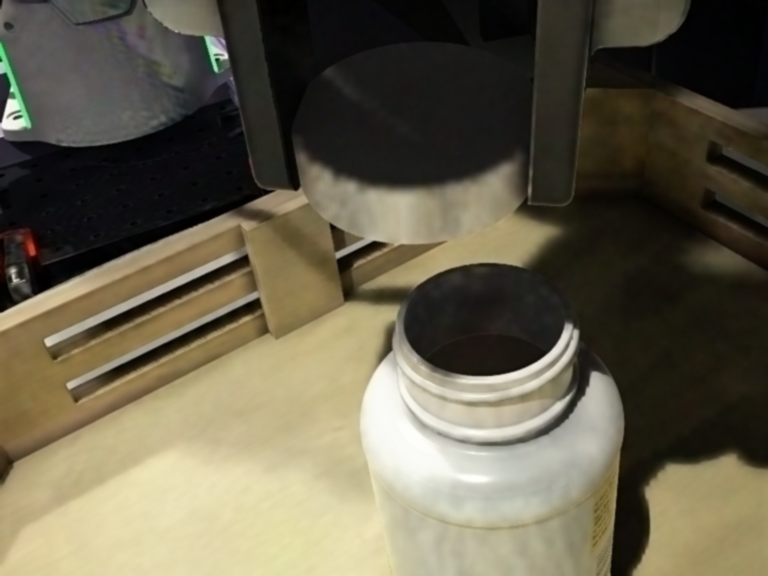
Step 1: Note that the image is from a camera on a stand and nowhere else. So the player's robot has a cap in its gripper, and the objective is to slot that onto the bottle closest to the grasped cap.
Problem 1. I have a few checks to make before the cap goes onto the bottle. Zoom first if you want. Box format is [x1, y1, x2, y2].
[200, 0, 630, 430]
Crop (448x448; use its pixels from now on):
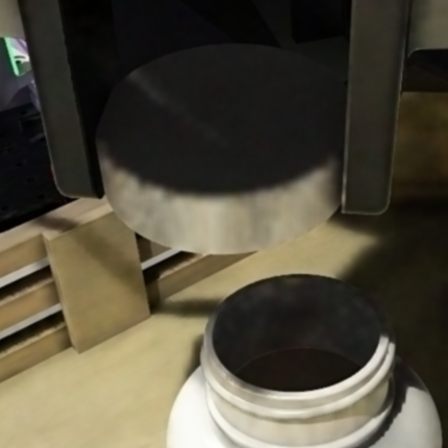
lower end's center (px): (227, 168)
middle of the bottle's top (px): (295, 330)
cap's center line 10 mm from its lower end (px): (224, 117)
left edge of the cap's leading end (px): (103, 176)
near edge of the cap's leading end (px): (231, 255)
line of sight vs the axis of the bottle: 47°
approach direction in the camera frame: [0.12, 0.76, 0.64]
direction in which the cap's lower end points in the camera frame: [0.08, 0.68, 0.72]
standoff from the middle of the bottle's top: 38.3 mm
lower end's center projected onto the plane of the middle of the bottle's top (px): (246, 340)

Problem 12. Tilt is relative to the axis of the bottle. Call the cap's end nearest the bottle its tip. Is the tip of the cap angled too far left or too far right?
Too far left

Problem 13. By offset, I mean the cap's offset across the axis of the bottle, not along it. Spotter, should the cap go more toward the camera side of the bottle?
No

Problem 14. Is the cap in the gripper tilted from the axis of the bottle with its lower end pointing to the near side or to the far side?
far side

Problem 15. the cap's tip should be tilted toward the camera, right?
yes
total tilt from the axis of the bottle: 7°
